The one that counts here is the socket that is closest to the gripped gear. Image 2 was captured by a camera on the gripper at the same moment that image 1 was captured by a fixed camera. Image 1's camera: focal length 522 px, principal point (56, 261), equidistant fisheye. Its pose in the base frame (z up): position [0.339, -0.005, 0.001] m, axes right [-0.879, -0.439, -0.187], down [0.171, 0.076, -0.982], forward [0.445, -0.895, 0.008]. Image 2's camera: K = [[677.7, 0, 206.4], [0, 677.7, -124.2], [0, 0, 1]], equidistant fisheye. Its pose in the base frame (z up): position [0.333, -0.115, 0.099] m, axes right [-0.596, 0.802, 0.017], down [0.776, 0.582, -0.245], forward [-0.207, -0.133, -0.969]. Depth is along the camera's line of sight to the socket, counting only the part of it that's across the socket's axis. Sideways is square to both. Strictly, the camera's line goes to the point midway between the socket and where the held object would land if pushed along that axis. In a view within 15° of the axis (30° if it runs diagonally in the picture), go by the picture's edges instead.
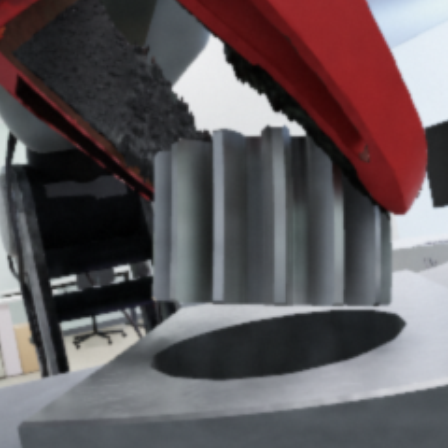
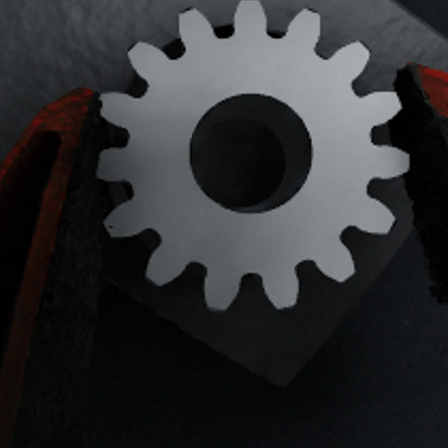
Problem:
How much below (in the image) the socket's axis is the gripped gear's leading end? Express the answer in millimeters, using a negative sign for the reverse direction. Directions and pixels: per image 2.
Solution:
0.3

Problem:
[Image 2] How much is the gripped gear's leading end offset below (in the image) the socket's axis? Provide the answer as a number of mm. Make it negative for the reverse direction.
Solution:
0.3

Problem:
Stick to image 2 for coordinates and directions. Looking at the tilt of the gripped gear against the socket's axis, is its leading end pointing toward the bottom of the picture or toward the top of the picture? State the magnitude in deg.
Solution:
down, 13 degrees

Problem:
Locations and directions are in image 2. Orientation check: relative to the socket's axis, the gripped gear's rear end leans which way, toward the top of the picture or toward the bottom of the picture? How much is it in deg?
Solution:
up, 13 degrees

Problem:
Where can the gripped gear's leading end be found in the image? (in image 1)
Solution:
(271, 303)

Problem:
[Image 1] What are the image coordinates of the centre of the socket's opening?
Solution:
(277, 338)

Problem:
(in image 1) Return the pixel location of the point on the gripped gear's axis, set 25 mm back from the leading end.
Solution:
(270, 162)

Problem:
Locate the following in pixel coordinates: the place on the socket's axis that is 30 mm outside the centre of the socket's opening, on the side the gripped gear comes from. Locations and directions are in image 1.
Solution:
(247, 170)

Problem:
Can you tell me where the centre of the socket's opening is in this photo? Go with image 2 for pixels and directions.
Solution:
(236, 154)

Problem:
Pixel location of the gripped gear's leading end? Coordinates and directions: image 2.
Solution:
(239, 162)

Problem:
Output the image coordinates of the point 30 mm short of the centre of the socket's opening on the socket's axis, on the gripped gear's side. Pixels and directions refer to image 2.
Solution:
(250, 191)

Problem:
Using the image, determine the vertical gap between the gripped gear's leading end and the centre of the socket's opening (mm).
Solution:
6.6 mm

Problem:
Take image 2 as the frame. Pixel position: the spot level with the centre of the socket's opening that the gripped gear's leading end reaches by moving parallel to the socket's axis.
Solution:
(237, 156)

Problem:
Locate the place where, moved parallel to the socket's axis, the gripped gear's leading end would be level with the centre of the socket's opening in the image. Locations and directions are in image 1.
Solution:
(276, 339)

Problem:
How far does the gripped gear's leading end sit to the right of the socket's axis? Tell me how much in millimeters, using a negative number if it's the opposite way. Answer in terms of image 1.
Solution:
-0.2
